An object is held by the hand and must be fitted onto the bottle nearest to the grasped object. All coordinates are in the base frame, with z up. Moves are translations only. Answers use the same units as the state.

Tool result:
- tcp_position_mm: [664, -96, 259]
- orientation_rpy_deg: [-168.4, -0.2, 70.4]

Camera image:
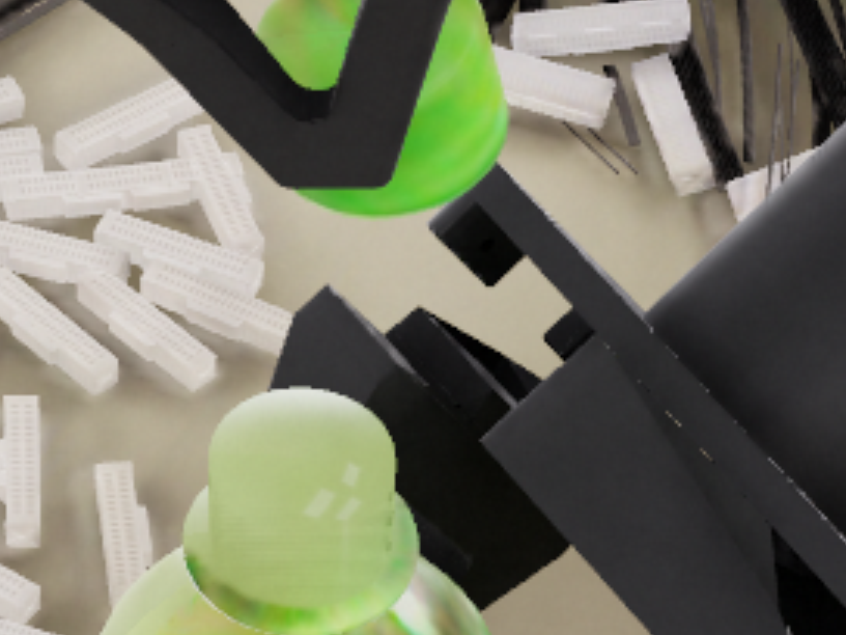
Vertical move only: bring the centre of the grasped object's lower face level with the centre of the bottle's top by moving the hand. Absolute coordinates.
[664, -96, 215]
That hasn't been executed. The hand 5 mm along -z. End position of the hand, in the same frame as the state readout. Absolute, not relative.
[664, -96, 254]
